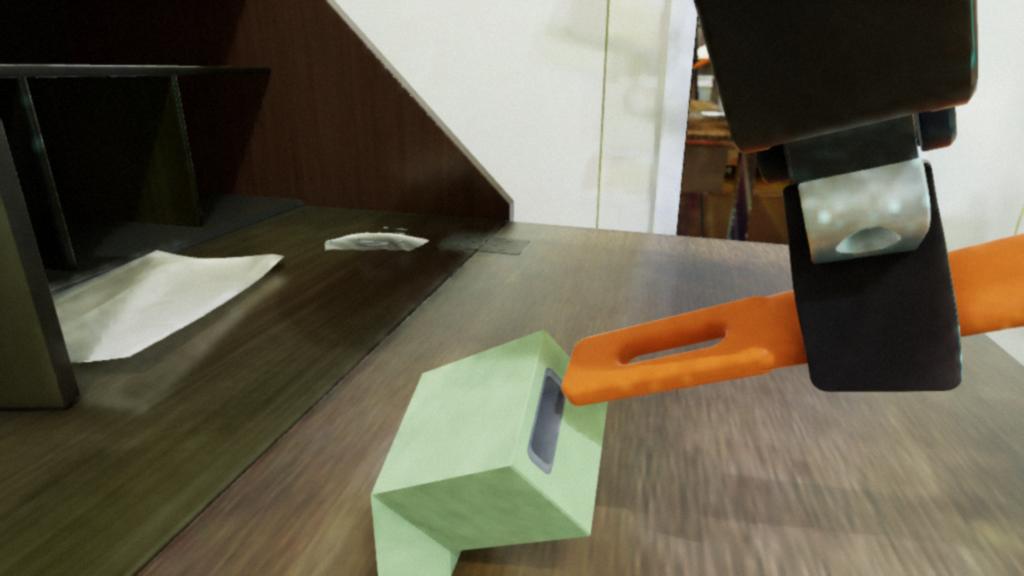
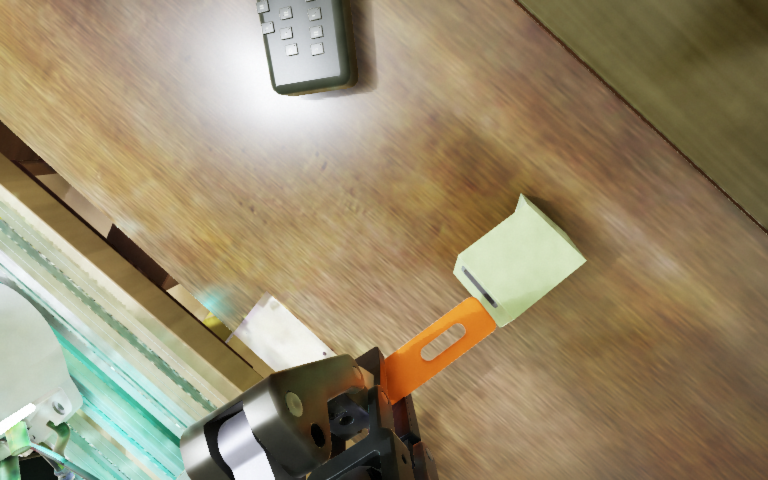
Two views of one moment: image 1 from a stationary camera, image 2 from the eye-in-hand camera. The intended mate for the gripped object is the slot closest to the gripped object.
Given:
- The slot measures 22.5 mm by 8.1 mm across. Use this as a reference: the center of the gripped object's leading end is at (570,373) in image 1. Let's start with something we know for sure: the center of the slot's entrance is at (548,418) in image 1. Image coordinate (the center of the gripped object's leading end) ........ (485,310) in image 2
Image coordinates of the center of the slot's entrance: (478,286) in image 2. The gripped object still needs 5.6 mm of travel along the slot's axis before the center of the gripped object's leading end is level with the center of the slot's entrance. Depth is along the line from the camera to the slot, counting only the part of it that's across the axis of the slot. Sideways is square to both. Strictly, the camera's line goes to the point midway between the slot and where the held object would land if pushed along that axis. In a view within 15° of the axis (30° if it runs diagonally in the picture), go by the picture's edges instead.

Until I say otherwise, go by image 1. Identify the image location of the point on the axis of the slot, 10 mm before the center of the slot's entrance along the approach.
(582,409)

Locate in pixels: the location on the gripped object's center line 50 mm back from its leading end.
(777,328)

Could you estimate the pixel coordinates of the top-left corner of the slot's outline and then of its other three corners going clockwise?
(547,372), (564,391), (549,467), (529,449)

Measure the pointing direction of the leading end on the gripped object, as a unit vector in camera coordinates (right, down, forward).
[-0.80, 0.26, 0.54]

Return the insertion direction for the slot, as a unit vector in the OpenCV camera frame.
[-0.77, 0.33, 0.55]

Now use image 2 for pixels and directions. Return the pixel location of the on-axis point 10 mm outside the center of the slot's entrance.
(464,298)

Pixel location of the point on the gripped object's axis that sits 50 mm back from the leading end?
(406,369)

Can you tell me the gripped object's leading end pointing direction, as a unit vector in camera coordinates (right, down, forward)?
[0.81, -0.58, 0.06]

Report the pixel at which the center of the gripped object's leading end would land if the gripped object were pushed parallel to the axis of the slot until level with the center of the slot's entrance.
(494,303)

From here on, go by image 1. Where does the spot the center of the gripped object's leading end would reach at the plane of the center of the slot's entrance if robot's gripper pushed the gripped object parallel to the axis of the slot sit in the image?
(552,378)

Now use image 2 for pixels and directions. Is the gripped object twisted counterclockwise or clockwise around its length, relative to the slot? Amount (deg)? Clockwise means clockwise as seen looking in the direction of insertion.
Clockwise, 6°

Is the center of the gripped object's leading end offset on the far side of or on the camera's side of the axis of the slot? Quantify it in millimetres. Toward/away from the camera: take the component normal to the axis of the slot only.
Camera's side, 2.2 mm

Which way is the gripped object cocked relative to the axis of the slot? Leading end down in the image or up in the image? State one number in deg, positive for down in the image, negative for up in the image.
+1

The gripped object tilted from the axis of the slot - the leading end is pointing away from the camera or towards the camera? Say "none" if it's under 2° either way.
Towards

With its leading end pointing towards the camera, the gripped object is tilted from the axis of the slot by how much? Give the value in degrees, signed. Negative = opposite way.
+4
